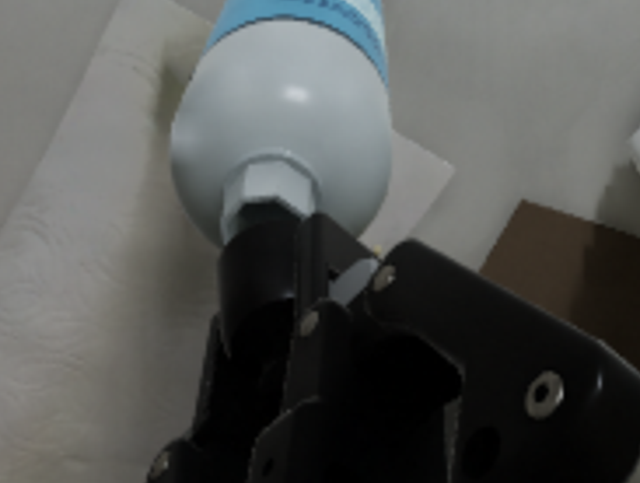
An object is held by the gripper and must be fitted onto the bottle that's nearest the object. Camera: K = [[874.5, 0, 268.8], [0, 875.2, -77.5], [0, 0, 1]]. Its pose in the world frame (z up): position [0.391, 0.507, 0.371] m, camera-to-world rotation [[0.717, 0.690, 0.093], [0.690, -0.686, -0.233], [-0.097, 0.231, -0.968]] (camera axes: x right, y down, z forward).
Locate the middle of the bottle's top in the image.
[265, 235]

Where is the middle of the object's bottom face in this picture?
[275, 264]

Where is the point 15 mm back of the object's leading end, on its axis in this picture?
[284, 315]

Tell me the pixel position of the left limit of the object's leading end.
[215, 264]

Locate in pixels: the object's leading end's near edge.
[284, 216]

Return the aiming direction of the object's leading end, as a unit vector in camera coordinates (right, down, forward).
[-0.13, -0.36, 0.92]

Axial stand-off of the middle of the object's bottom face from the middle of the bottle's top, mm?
9 mm

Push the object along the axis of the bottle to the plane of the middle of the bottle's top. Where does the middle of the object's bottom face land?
[278, 242]

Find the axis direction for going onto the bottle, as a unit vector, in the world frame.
[0.00, 0.00, -1.00]

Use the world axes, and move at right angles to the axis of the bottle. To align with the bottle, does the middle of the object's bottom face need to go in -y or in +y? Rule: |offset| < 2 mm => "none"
none

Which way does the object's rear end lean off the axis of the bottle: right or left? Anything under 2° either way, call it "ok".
Right

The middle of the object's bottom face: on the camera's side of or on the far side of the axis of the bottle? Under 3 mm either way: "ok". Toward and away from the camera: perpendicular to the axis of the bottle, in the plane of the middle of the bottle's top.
ok

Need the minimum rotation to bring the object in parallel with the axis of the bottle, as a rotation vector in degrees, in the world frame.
[3, -15, 0]

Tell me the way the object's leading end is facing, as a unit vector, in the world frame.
[-0.26, -0.05, -0.97]
